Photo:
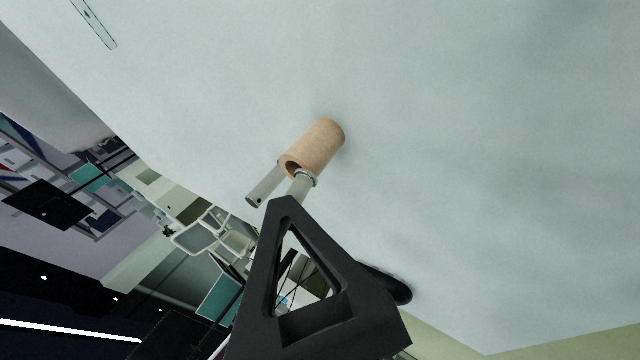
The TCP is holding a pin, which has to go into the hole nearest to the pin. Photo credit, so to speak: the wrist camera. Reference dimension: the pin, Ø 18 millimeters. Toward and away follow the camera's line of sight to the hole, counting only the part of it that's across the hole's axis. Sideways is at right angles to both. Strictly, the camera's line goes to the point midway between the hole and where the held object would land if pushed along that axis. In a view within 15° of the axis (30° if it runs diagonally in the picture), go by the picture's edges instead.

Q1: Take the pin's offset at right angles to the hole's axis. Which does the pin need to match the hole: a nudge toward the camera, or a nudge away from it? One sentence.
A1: It needs a nudge away from the camera.
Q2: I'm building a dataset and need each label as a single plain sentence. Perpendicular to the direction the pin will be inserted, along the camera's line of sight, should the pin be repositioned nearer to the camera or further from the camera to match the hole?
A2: It should be repositioned further from the camera.
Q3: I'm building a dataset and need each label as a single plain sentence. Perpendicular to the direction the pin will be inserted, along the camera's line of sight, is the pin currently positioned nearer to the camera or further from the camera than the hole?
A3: It is positioned nearer to the camera.
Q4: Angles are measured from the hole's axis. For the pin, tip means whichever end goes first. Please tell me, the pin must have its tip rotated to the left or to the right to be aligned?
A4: To the right.
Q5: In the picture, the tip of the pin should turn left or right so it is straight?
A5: right
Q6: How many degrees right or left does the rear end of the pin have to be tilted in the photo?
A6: 8° left.
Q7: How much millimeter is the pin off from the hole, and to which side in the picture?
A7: 8.7 mm to the right
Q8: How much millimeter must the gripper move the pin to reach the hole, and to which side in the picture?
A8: 8.7 mm to the left
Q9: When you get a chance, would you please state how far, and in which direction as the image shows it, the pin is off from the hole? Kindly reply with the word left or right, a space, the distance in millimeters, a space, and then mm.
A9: right 8.7 mm
